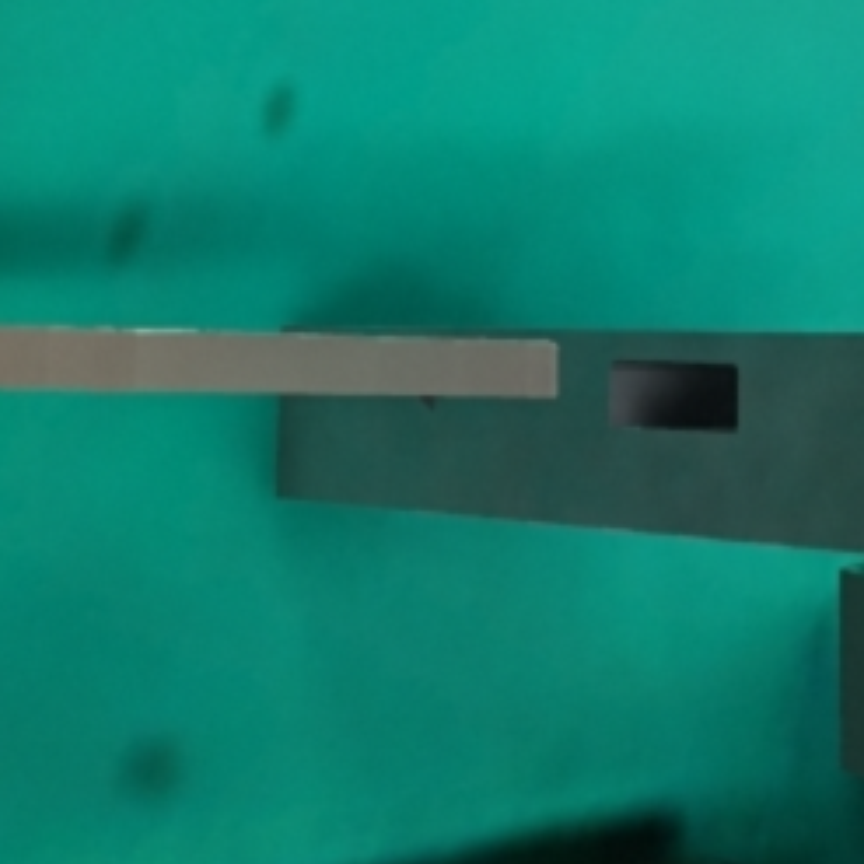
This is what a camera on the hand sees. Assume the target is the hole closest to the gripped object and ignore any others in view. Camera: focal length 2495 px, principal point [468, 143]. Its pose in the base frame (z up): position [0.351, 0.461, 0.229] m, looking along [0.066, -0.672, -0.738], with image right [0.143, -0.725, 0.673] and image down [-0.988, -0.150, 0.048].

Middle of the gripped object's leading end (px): [521, 367]
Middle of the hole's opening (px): [672, 395]
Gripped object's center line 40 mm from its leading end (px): [106, 358]
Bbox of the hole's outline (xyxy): [608, 360, 738, 433]
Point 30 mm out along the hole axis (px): [446, 391]
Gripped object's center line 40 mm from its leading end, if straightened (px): [164, 358]
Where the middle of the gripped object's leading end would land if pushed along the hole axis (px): [692, 372]

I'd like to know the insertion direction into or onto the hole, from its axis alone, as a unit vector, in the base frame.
[0.07, -1.00, 0.00]

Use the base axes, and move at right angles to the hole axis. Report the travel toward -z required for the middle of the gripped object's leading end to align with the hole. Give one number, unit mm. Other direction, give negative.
2

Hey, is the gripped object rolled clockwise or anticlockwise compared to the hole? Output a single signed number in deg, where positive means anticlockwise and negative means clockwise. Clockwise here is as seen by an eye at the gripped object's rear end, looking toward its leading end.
0.0

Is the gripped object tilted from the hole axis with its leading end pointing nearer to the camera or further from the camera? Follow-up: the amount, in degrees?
Nearer, 14.3°

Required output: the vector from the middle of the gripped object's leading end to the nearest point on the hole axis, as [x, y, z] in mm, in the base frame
[-2.5, -0.2, -2.3]

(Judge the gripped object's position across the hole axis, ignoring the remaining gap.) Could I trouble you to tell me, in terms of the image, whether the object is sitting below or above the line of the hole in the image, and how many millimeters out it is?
Above, 2 mm

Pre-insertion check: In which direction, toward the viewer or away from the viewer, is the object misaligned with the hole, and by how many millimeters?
Toward the viewer, 3 mm

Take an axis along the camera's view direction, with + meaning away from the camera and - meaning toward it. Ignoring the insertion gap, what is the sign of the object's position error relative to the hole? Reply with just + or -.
-

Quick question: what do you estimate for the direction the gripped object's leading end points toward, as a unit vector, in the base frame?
[0.10, -0.96, 0.25]
